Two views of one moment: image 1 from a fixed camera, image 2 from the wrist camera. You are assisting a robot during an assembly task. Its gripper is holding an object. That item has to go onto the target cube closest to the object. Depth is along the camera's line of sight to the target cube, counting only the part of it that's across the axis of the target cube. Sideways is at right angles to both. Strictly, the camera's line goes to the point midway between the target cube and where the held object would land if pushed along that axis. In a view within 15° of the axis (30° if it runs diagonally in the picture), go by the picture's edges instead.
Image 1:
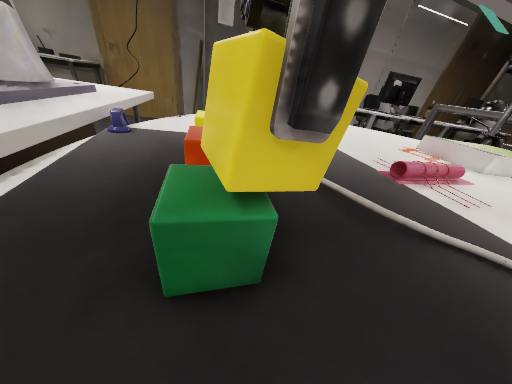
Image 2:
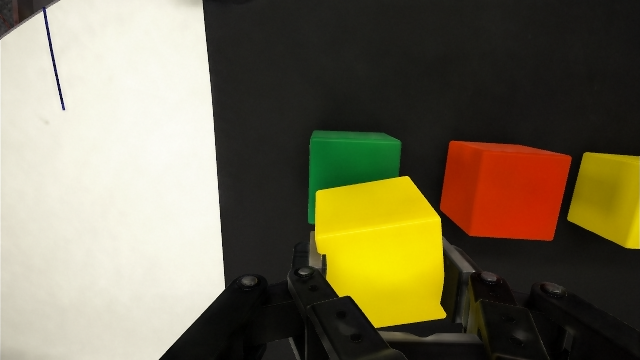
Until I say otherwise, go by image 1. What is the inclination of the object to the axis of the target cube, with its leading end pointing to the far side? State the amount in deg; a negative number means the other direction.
-2

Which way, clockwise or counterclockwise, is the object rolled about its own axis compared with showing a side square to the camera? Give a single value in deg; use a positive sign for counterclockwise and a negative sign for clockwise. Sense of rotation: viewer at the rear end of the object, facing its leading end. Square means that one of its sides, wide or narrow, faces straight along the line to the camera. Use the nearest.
32

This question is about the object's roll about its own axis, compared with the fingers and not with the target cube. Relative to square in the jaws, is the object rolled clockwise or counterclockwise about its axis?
counterclockwise

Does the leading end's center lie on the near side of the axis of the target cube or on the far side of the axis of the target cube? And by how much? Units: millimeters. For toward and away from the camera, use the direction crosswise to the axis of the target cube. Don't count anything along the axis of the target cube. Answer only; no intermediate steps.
far side, 12 mm

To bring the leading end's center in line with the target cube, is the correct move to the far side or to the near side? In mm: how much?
near side, 12 mm

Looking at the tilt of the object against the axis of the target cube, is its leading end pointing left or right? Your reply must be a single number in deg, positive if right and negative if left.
-6

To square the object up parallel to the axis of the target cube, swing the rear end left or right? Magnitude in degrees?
left, 6°

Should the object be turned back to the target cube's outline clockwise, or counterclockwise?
clockwise

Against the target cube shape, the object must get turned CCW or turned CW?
CW
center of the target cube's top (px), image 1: (216, 185)
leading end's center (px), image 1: (255, 168)
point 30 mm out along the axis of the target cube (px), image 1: (219, 121)
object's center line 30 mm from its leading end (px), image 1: (271, 110)
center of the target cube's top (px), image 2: (353, 184)
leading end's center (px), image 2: (367, 223)
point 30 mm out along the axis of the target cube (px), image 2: (359, 199)
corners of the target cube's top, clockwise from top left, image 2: (310, 137), (402, 140), (394, 227), (307, 224)
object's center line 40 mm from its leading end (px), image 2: (380, 266)
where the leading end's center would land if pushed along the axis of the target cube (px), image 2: (366, 220)
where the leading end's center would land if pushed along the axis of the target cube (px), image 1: (253, 178)
